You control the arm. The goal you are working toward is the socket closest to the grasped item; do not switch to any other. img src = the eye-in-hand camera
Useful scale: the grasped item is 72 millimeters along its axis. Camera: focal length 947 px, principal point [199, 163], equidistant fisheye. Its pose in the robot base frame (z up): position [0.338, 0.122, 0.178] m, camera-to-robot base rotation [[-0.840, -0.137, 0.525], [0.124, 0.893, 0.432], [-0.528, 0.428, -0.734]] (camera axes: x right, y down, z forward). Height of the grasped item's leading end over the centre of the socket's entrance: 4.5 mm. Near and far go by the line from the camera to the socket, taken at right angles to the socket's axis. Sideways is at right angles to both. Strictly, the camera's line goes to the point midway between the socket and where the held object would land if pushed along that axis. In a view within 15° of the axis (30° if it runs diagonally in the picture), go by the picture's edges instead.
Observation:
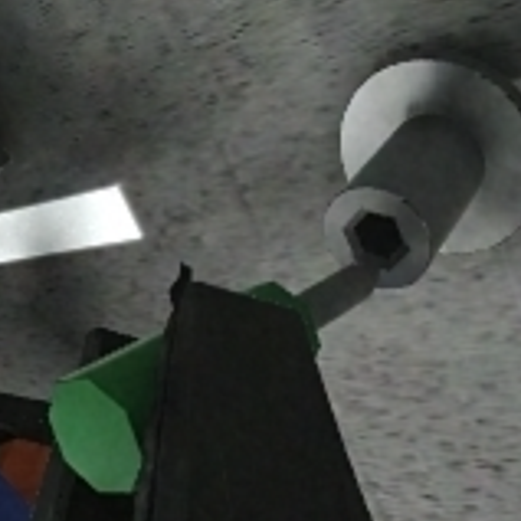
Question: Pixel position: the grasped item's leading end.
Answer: [375, 271]

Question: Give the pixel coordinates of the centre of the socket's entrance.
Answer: [375, 239]

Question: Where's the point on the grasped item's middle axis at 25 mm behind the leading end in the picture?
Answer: [299, 317]

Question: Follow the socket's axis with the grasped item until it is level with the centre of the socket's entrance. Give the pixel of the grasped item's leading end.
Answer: [384, 258]

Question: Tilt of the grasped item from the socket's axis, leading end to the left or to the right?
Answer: right

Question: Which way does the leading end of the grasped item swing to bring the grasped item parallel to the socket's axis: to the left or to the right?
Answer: left

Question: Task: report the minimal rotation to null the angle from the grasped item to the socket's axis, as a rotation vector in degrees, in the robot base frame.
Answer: [-12, -6, 0]

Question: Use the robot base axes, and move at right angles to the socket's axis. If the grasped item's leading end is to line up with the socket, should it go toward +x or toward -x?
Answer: +x

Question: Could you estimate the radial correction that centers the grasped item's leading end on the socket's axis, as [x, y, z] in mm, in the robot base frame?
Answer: [1.6, -3.8, 0.0]

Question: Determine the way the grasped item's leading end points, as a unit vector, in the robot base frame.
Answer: [-0.11, 0.21, -0.97]

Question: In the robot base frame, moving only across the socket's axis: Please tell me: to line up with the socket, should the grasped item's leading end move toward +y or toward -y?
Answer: -y

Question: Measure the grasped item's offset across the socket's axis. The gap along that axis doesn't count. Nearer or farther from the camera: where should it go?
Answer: nearer

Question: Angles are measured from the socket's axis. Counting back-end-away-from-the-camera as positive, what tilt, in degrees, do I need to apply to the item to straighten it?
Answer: 7 degrees
